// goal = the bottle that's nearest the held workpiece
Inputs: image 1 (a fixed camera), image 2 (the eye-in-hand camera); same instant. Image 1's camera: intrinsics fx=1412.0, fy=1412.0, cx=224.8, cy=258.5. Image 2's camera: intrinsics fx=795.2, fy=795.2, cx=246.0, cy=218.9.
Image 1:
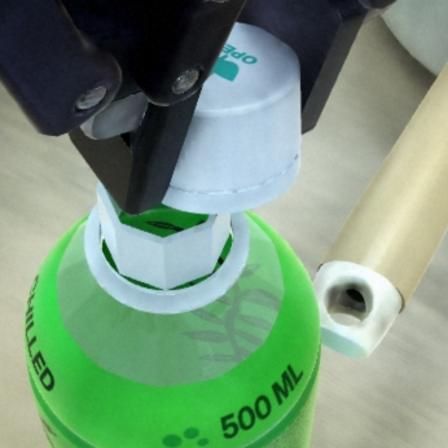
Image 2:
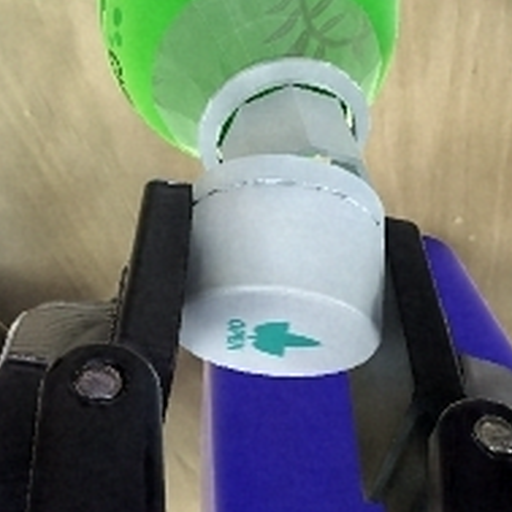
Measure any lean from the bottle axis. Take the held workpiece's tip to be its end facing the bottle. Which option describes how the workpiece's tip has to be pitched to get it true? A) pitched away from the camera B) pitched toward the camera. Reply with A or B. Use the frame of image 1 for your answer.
A

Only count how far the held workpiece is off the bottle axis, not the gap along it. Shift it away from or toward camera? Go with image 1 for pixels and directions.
Away

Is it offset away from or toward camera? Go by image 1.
Toward

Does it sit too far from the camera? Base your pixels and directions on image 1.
No.

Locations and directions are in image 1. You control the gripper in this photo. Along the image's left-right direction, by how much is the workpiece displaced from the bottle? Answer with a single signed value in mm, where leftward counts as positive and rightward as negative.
-9.5 mm

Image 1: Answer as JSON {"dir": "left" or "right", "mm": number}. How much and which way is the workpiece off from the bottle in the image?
{"dir": "right", "mm": 9.5}

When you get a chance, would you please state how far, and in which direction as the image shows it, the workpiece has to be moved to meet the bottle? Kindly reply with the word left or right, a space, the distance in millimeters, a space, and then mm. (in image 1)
left 9.5 mm
